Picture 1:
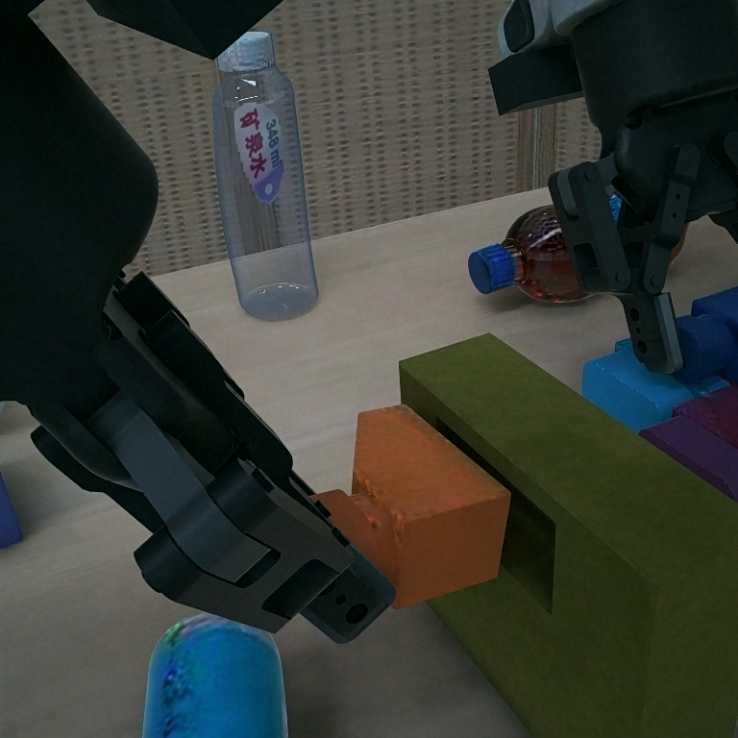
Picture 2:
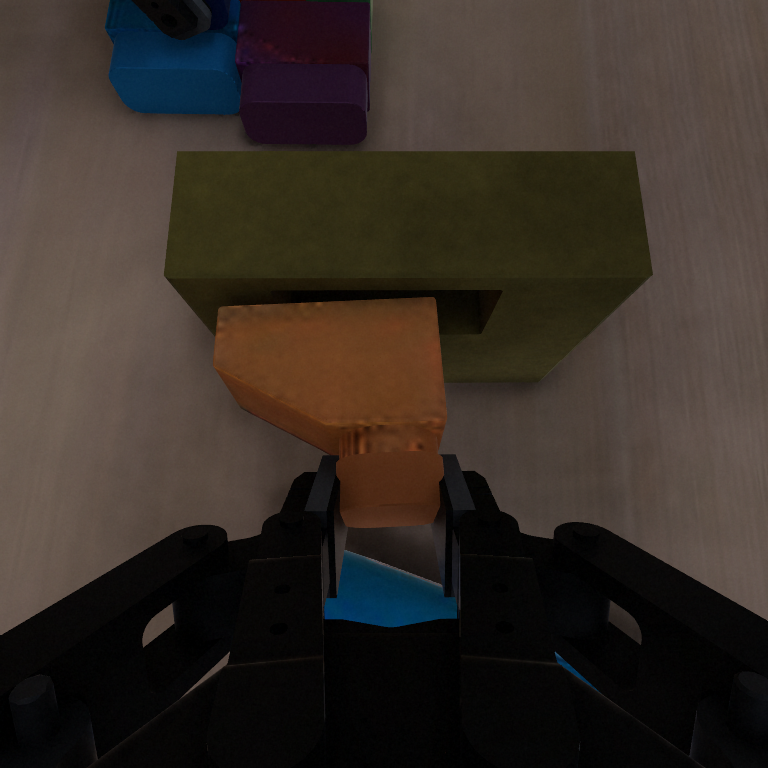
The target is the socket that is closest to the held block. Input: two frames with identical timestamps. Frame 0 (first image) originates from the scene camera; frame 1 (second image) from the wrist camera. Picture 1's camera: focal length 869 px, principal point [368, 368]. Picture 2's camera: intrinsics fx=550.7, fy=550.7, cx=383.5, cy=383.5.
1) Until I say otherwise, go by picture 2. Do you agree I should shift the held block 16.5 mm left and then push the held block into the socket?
Not yet. That move goes the wrong way. Tilt the held block's rear end 2.0° left and 9.7° farther from the camera, pivoting on its leading end. Shift the held block 16.5 mm right. Then slide it straight in.
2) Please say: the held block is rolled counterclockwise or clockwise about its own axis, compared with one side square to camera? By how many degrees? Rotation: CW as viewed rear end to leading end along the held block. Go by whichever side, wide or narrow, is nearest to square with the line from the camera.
4.9° counterclockwise
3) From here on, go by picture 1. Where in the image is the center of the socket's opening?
[490, 509]
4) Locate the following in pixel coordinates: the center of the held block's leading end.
[449, 485]
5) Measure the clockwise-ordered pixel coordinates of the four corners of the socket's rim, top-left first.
[435, 414], [556, 523], [551, 616], [438, 498]
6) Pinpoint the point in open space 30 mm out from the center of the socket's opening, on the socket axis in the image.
[406, 543]
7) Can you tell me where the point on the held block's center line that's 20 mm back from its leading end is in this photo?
[396, 498]
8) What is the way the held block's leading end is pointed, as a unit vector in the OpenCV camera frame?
[0.87, -0.15, 0.47]
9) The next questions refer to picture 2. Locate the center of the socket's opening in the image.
[386, 314]
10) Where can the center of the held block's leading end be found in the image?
[332, 328]
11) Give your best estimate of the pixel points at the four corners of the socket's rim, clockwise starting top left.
[269, 290], [503, 289], [481, 334], [289, 335]
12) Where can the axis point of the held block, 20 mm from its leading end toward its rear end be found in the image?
[332, 388]
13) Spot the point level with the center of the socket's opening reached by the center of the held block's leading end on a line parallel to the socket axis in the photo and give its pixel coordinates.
[332, 313]
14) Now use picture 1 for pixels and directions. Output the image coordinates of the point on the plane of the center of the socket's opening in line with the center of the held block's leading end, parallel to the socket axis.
[462, 480]
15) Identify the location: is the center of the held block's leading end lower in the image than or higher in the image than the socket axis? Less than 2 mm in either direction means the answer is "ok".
higher
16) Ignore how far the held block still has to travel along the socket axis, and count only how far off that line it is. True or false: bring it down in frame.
True
